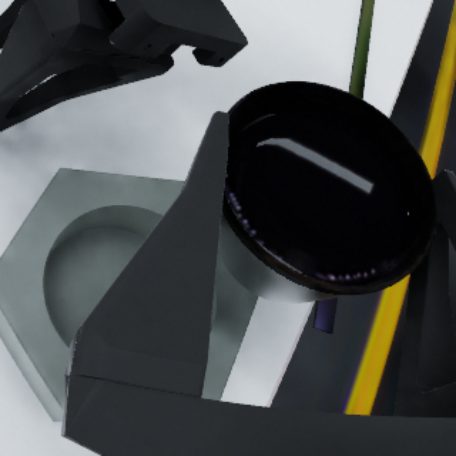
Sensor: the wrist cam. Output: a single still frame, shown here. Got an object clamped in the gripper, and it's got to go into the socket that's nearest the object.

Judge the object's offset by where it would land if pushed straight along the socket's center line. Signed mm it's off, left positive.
-36.4 mm
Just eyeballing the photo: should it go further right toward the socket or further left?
It should go further left.
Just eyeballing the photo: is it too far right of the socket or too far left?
It's too far right.
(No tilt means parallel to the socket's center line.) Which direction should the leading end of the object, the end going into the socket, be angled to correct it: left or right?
left
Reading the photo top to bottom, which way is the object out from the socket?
Toward the top
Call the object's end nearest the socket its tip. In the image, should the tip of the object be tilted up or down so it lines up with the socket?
up
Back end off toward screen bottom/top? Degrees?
Toward screen top, 3.8°
